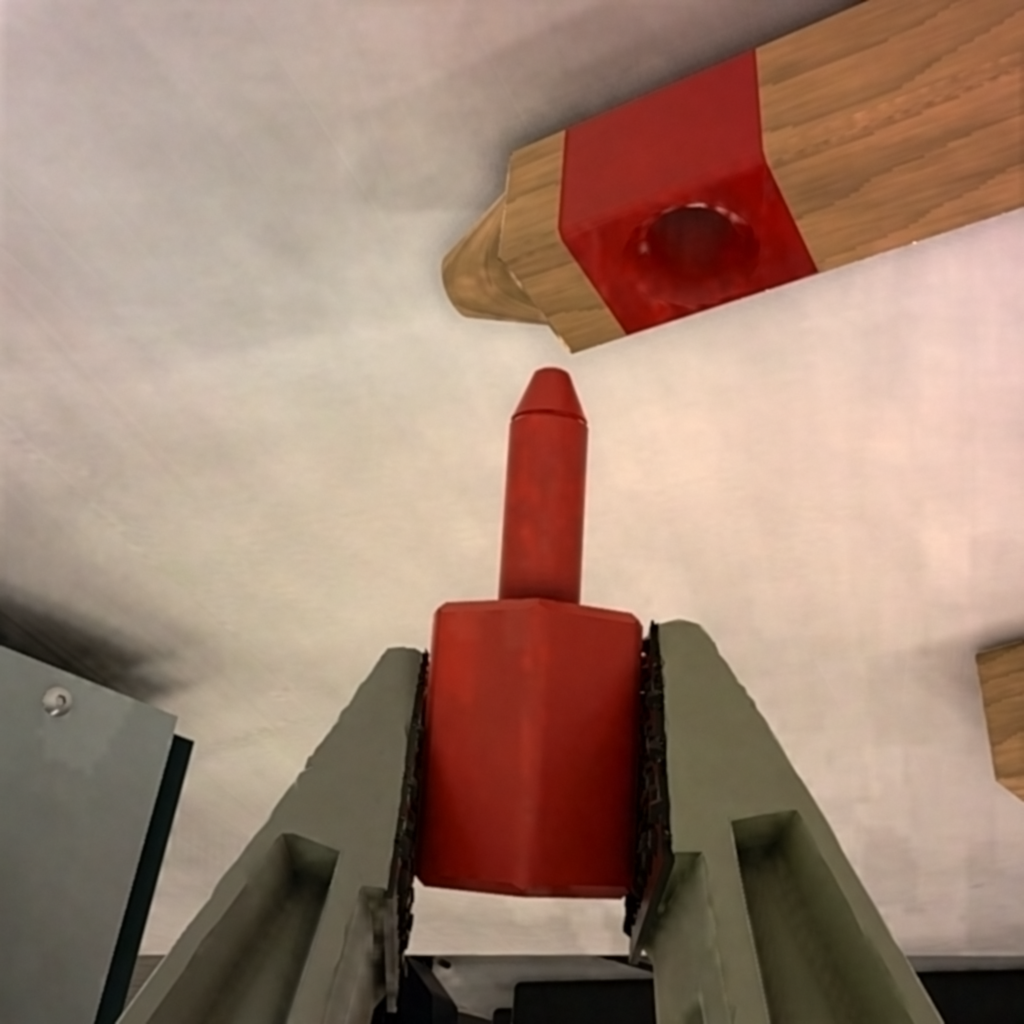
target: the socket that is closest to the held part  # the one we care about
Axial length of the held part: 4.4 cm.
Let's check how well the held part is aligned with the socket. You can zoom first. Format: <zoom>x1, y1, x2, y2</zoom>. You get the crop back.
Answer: <zoom>200, 70, 790, 660</zoom>
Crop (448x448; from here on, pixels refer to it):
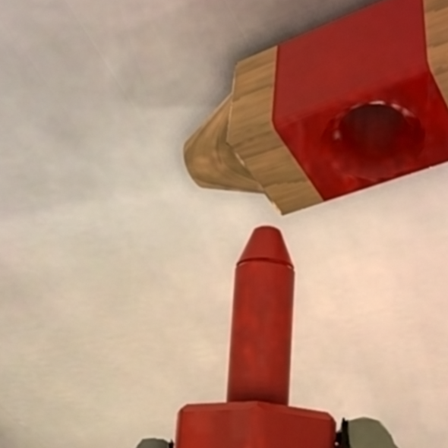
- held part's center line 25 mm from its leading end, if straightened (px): [253, 415]
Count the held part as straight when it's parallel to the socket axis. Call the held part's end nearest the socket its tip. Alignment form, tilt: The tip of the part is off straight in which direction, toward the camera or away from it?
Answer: The tip is off straight by 20° toward the camera.
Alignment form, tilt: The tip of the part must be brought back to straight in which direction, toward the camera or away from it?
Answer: The tip must be brought back 20° away from the camera.
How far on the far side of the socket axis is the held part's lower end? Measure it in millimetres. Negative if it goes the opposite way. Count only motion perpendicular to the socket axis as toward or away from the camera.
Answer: 1.0
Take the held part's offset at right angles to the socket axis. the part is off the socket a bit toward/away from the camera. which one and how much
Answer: away, 1.0 mm
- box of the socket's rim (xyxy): [326, 105, 420, 174]
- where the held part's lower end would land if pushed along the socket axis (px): [273, 147]
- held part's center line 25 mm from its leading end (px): [255, 441]
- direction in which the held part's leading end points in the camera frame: [0.06, -0.97, 0.25]
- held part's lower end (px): [267, 229]
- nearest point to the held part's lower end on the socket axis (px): [374, 225]
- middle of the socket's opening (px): [372, 141]
